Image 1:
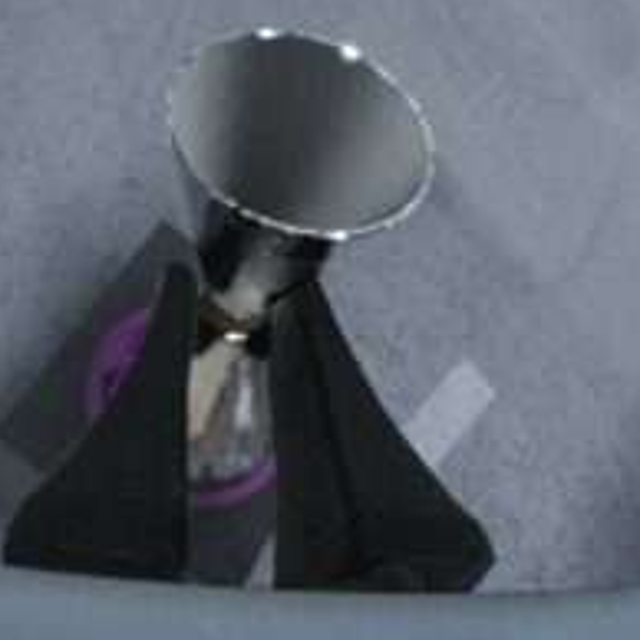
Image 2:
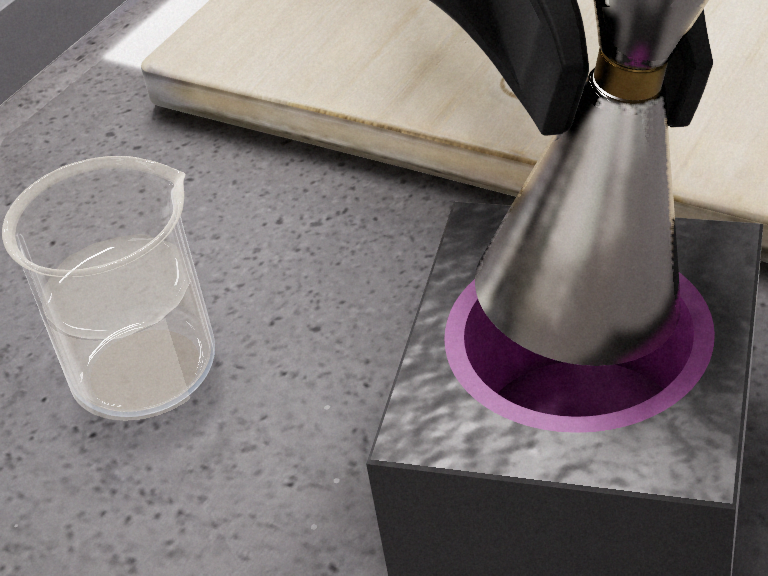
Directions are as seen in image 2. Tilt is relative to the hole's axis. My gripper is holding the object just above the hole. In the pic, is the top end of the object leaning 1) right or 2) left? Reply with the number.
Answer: 1
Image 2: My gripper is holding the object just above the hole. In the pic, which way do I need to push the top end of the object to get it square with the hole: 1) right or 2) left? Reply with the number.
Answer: 2
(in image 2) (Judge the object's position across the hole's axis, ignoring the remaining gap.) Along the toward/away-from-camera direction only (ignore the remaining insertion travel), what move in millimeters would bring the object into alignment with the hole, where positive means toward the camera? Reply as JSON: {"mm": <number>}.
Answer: {"mm": 6}
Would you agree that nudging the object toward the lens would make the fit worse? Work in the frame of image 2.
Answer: No
